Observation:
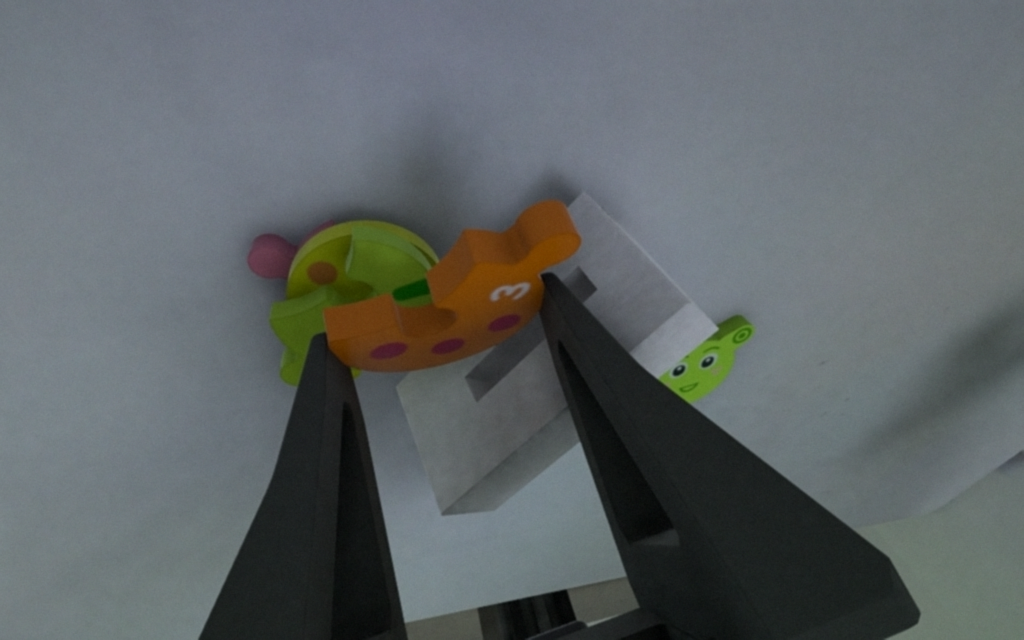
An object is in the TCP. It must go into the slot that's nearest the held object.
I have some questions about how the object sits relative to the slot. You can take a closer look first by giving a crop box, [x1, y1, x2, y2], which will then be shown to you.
[280, 140, 680, 540]
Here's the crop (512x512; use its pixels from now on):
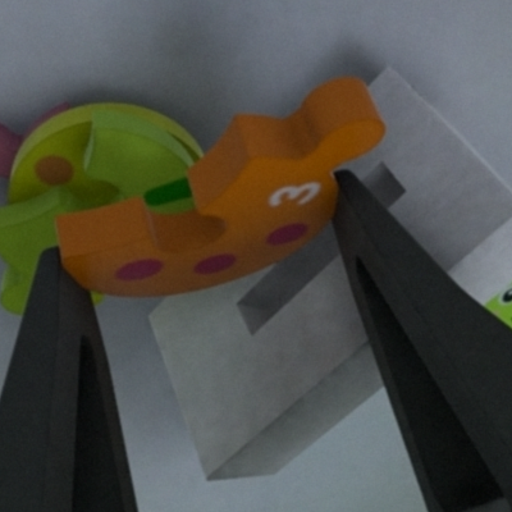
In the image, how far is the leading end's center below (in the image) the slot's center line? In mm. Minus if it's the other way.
0
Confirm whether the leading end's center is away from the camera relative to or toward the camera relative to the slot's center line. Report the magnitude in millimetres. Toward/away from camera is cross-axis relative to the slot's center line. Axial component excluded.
0 mm
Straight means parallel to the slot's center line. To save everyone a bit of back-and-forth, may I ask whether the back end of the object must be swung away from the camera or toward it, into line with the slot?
Away
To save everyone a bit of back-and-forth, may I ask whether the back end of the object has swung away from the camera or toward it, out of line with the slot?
Toward
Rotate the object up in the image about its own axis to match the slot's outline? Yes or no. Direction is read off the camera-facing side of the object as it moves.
yes
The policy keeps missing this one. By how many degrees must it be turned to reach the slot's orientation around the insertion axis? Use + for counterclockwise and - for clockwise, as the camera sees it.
14°
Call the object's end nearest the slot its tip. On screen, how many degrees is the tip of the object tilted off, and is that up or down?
3°, up
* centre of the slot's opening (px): (314, 252)
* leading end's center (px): (280, 240)
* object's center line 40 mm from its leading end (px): (138, 200)
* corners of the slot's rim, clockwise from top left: (236, 303), (382, 161), (406, 191), (251, 336)
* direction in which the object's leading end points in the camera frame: [0.54, 0.17, 0.82]
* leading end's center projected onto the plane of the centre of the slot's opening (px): (313, 253)
